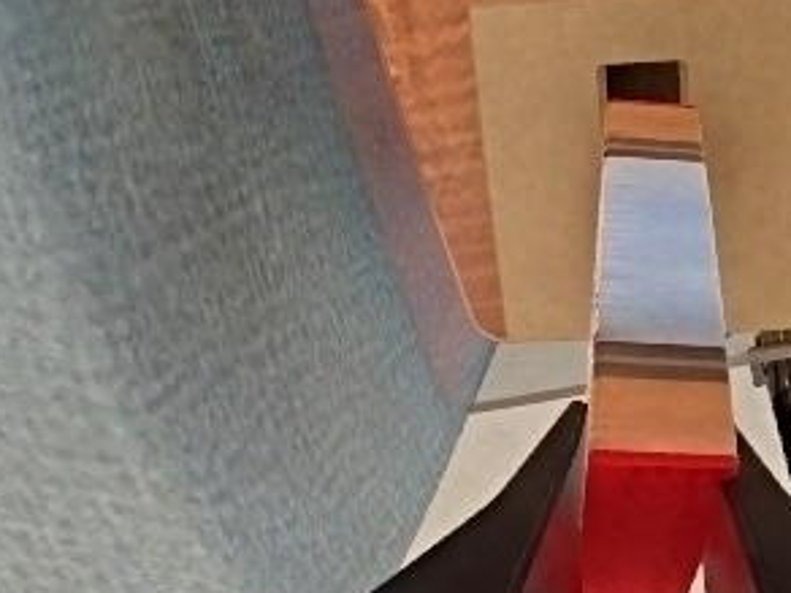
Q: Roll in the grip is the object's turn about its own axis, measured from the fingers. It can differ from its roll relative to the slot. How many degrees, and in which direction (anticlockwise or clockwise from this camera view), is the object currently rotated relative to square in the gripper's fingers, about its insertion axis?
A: 6°, clockwise

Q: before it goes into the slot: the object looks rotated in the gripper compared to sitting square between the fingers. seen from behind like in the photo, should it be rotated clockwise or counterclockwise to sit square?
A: counterclockwise

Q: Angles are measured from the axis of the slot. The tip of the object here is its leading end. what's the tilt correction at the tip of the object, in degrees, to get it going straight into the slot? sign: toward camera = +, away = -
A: -19°

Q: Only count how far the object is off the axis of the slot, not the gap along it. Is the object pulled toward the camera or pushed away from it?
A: pushed

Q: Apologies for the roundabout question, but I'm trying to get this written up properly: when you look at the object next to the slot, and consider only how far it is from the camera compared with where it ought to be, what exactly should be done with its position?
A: Move it closer to the camera

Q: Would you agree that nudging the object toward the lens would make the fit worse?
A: No

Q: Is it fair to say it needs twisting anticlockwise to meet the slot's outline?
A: Yes

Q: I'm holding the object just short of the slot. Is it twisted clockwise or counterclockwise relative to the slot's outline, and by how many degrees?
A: Clockwise, 8 degrees.

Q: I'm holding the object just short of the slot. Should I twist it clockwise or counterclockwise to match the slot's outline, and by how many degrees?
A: Counterclockwise, 8 degrees.

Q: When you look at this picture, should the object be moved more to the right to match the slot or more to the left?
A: right
